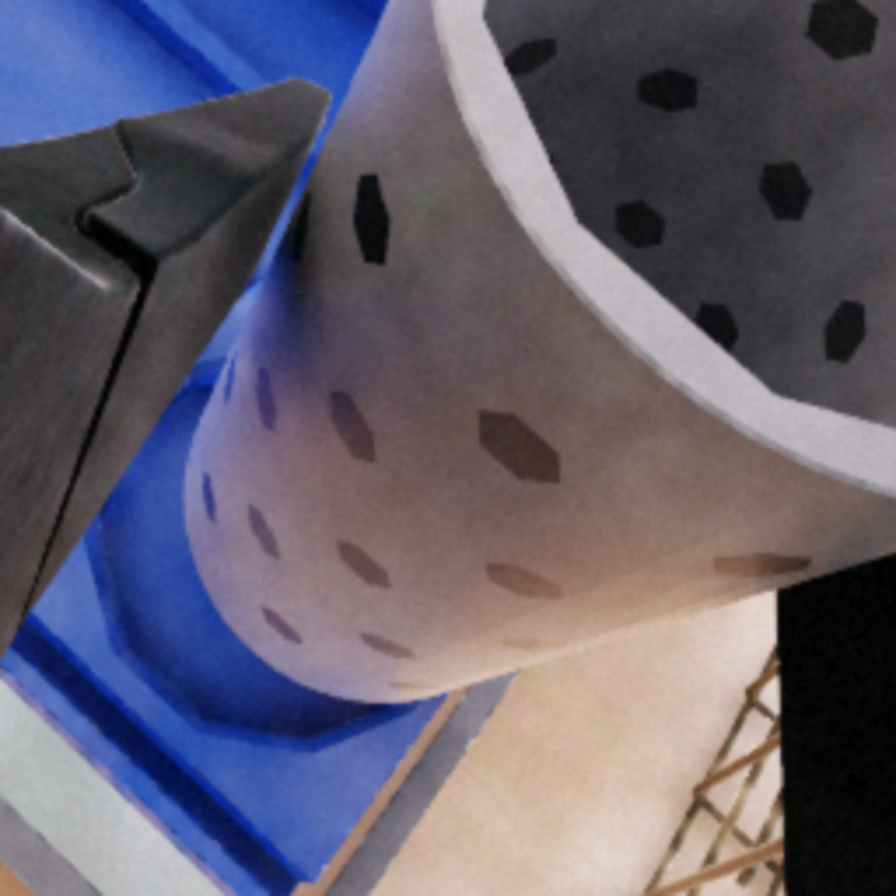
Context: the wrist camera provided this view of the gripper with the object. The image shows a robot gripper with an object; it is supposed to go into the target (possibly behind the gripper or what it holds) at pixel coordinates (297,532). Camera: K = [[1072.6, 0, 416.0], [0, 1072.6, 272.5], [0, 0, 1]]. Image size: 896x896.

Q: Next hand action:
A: Move the object 7 mm left. Then slide it straight in.
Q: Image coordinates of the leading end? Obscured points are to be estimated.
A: (379, 495)
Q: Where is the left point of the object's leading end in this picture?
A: (184, 477)
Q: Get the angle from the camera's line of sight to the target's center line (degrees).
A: 18
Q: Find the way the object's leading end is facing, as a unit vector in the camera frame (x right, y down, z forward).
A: [-0.31, 0.43, 0.84]
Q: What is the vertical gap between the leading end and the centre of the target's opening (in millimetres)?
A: 24
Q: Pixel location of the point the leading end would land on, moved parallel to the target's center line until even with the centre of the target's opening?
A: (339, 533)
